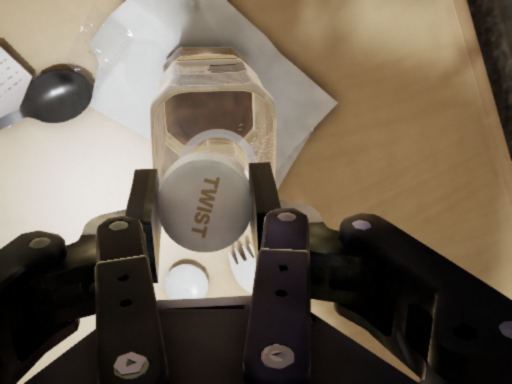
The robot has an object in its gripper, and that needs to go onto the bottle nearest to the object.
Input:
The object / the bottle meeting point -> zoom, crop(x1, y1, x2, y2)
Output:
crop(100, 80, 300, 280)
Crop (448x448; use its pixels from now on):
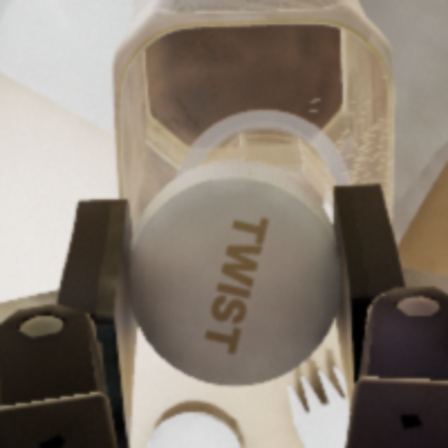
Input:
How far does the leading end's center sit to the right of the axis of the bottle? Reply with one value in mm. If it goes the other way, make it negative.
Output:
-5.9
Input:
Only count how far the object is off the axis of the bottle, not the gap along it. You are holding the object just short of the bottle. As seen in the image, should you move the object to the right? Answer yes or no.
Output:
Yes
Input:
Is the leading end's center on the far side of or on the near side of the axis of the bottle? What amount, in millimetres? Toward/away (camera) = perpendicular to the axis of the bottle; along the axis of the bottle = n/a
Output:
2.9 mm to the near side
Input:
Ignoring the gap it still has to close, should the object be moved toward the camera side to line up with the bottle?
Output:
No
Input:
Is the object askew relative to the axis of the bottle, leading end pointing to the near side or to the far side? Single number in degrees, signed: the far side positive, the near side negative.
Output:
13.9
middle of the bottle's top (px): (268, 232)
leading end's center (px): (234, 263)
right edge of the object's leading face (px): (338, 253)
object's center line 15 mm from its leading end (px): (234, 275)
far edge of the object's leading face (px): (244, 365)
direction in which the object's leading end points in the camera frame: [-0.09, -0.11, 0.99]
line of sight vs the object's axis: 6.8 degrees
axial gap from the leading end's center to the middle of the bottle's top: 20.9 mm
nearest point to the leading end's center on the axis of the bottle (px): (274, 276)
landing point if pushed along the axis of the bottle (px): (232, 219)
